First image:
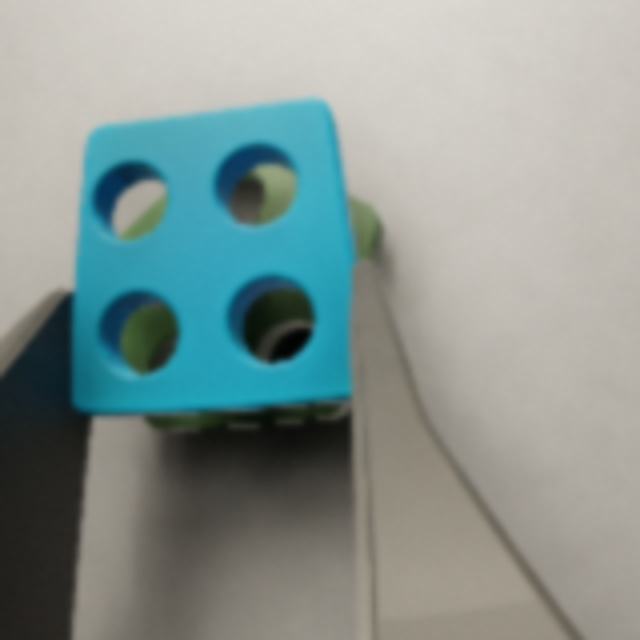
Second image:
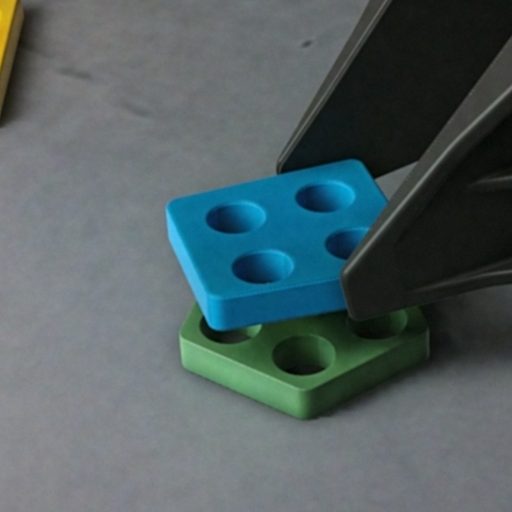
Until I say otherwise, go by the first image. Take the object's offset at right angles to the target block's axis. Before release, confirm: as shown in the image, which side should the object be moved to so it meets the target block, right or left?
Left
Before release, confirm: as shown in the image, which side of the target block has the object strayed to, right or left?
Right
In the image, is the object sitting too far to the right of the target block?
Yes
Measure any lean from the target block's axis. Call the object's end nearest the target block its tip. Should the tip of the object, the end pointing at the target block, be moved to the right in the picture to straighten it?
Yes
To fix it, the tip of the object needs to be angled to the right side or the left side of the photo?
It needs to be angled to the right side.
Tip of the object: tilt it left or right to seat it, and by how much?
Right by 4°
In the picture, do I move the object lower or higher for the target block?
Move it lower in the picture.
